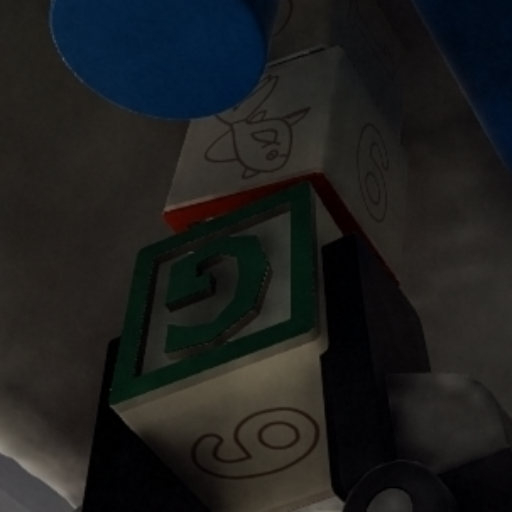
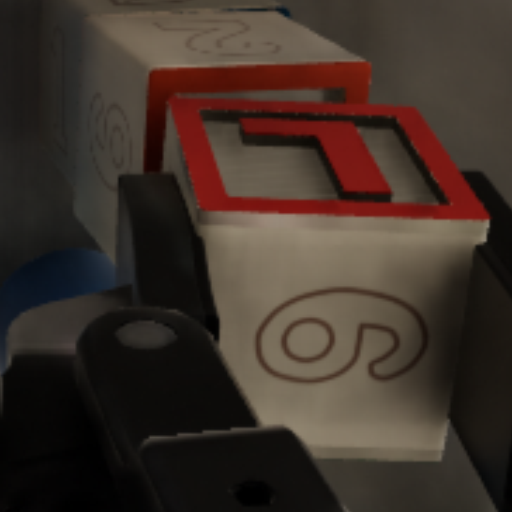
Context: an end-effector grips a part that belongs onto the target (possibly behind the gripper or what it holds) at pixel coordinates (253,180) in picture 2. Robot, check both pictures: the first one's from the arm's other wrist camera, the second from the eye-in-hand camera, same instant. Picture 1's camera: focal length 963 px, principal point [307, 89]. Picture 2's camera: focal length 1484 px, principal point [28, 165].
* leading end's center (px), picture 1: [268, 280]
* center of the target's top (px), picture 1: [282, 253]
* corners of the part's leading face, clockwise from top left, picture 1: [137, 250], [309, 178], [392, 309], [232, 369]
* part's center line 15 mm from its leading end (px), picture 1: [267, 353]
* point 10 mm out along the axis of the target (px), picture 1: [273, 304]
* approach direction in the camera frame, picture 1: [0.12, -0.68, 0.73]
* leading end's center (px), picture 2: [276, 212]
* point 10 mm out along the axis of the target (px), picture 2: [285, 208]
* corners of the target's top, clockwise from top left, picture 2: [148, 68], [374, 60], [350, 283], [135, 298]
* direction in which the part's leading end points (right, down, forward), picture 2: [-0.01, -0.42, 0.91]
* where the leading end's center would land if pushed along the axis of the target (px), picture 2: [256, 194]
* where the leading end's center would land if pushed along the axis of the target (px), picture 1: [274, 247]

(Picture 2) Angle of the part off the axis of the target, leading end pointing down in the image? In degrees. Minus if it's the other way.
-6

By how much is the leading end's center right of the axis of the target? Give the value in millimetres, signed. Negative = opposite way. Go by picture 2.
+0.5

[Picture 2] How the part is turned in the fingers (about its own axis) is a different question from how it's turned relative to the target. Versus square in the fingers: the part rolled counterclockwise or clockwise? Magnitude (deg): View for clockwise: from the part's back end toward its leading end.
3° clockwise

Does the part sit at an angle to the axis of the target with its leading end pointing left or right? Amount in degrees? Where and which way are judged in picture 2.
13° right

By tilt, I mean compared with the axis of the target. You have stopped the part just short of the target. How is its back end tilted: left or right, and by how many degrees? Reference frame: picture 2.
Left, 13°

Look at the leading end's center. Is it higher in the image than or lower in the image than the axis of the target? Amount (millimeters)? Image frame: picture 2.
1.9 mm lower

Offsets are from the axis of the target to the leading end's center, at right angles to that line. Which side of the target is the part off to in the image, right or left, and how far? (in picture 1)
Left, 1.5 mm

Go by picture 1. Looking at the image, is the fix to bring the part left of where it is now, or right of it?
The fix is to bring it right.

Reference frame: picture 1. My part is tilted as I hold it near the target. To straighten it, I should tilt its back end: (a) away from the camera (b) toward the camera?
a
